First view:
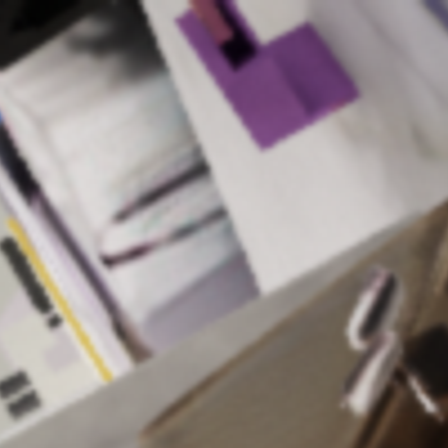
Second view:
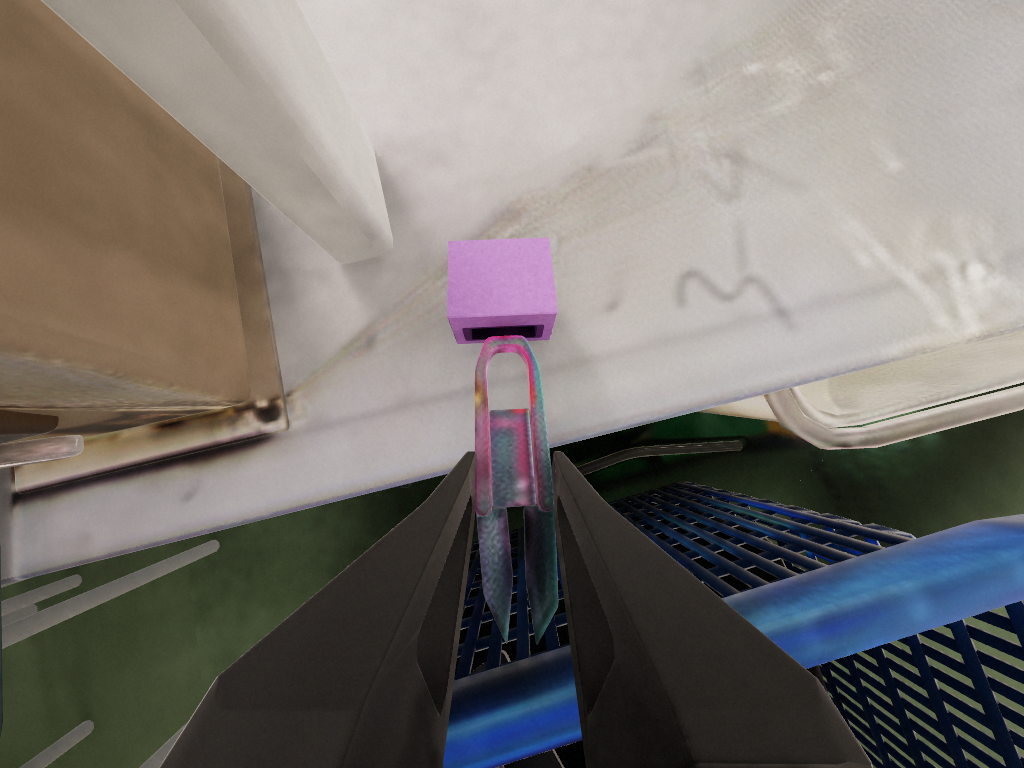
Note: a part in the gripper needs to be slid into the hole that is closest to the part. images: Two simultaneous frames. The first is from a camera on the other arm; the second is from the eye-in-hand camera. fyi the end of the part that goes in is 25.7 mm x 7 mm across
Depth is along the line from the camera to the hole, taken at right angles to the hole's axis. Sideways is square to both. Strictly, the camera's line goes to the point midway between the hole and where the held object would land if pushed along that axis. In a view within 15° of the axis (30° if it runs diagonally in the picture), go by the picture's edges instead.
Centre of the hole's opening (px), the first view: (227, 33)
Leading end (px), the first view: (218, 28)
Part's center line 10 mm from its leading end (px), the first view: (206, 10)
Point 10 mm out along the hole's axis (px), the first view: (215, 15)
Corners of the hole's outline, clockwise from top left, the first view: (200, 17), (221, 1), (253, 50), (233, 65)
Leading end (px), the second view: (505, 339)
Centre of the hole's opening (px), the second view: (503, 333)
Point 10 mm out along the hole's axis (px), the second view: (504, 354)
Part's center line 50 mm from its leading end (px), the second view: (512, 460)
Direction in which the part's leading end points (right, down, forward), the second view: [-0.06, -0.94, 0.32]
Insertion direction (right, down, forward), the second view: [-0.05, -0.95, 0.32]
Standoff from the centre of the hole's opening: 3.8 mm
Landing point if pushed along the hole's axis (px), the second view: (505, 331)
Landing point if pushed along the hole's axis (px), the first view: (222, 35)
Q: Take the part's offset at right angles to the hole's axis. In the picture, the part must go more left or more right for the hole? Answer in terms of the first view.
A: More right
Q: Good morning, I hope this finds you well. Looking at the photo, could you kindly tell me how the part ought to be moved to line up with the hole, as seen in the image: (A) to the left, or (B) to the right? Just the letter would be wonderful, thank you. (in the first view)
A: B
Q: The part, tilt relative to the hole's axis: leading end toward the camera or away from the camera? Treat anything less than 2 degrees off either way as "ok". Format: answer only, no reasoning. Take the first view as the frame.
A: ok
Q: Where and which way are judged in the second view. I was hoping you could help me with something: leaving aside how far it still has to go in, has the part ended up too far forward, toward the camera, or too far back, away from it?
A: forward
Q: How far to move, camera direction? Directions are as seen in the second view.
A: 1.7 mm away from the camera.
